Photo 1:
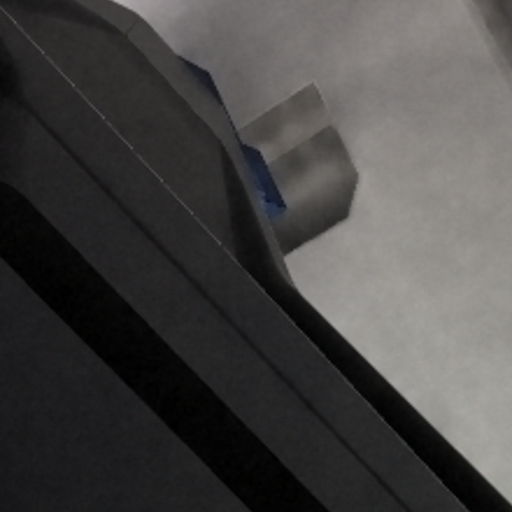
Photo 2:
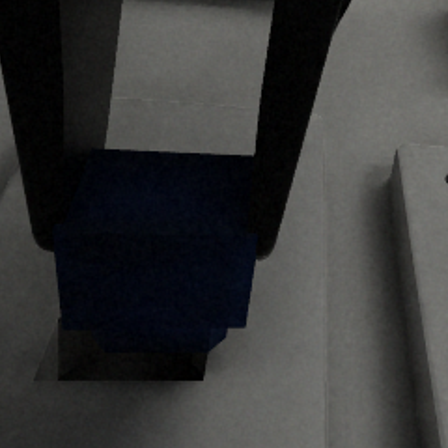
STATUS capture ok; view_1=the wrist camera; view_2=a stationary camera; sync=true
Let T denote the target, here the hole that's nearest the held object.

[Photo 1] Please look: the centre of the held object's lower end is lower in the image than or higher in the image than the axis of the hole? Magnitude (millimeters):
lower, 2.6 mm

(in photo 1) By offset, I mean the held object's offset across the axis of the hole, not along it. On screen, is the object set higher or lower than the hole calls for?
lower

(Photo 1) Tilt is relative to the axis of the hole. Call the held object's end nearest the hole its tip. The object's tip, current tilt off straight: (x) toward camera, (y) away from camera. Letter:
x

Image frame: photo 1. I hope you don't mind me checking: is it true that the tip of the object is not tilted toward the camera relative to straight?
No

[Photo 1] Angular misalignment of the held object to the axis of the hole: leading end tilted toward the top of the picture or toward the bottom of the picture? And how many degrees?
down, 5°

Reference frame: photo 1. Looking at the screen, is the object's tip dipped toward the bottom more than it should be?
Yes

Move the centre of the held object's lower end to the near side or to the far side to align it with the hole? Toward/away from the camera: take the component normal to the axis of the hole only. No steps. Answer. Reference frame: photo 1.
near side
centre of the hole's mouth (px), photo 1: [244, 202]
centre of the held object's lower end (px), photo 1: [188, 220]
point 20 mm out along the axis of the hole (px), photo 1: [128, 172]
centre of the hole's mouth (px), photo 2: [131, 340]
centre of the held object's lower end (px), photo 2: [162, 324]
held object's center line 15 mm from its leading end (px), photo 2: [164, 251]
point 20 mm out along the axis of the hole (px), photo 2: [134, 228]
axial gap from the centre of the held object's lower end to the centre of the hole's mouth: 3.3 mm
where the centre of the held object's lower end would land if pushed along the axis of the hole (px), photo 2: [161, 341]
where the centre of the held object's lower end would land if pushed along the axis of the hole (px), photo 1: [206, 224]

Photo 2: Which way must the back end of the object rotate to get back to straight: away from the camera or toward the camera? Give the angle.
Away from the camera, 6°

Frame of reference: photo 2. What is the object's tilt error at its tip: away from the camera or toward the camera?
The tip is off by 6° away from the camera.
